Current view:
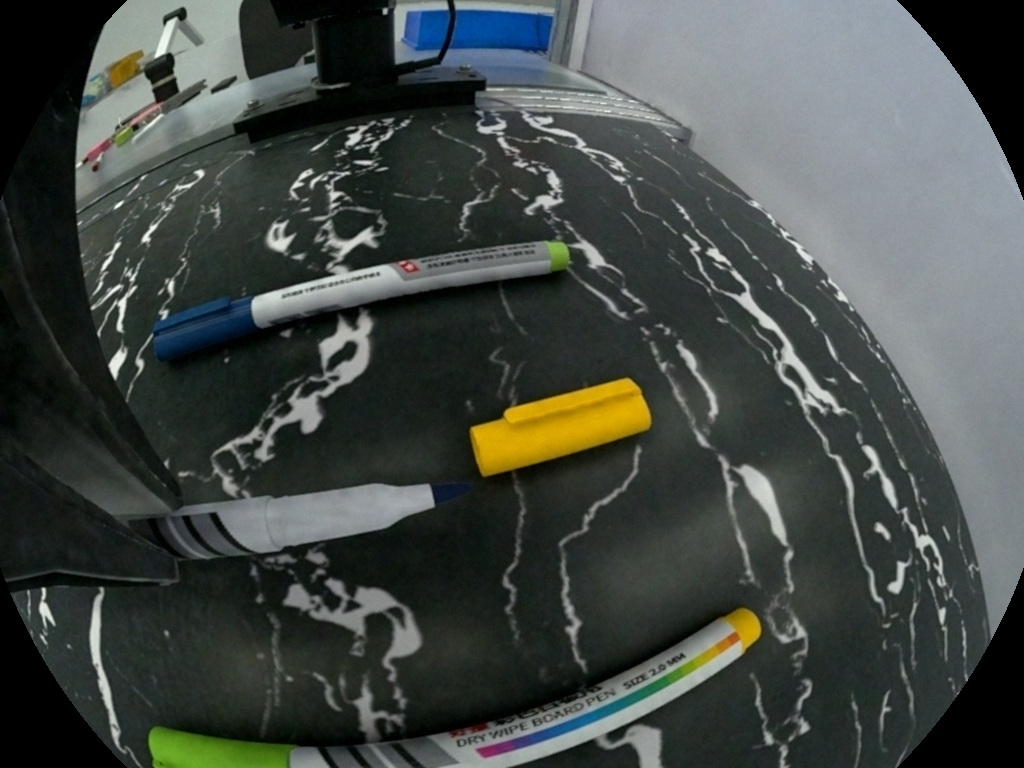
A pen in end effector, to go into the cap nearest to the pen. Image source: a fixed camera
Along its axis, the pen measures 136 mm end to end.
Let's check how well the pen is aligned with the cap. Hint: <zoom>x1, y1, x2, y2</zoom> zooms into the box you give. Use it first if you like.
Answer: <zoom>320, 380, 620, 680</zoom>
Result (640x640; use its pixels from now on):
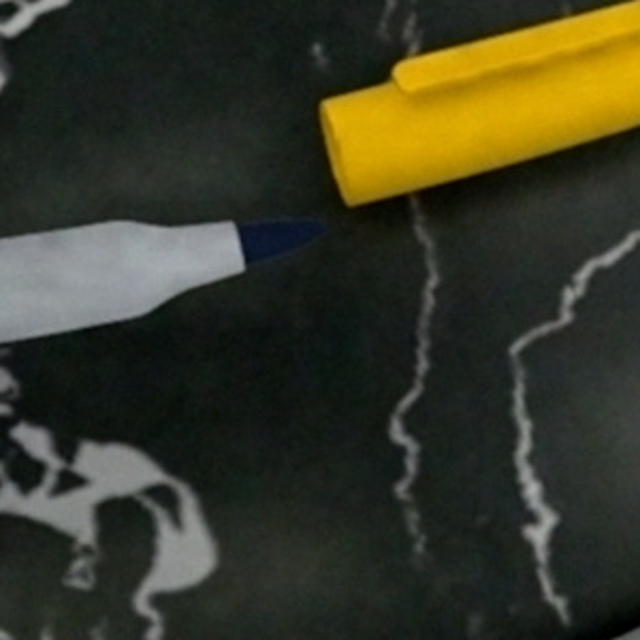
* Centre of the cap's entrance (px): [334, 154]
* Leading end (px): [324, 227]
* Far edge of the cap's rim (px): [330, 157]
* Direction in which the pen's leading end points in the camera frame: [0.93, -0.16, 0.32]
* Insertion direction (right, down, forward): [0.95, -0.22, 0.24]
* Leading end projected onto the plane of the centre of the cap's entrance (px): [365, 216]
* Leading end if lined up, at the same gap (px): [299, 163]
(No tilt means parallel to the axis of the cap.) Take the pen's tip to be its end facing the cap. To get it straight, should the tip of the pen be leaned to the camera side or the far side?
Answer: Lean it 6° to the camera side.
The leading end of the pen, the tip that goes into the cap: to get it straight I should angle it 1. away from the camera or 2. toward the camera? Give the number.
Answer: 2
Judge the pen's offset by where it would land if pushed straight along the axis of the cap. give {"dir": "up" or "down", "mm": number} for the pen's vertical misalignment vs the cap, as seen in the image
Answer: {"dir": "down", "mm": 6.3}
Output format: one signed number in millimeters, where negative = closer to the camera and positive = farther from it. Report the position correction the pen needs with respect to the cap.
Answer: 11.6
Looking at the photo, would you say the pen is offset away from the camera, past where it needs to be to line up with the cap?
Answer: No
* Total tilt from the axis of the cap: 6°
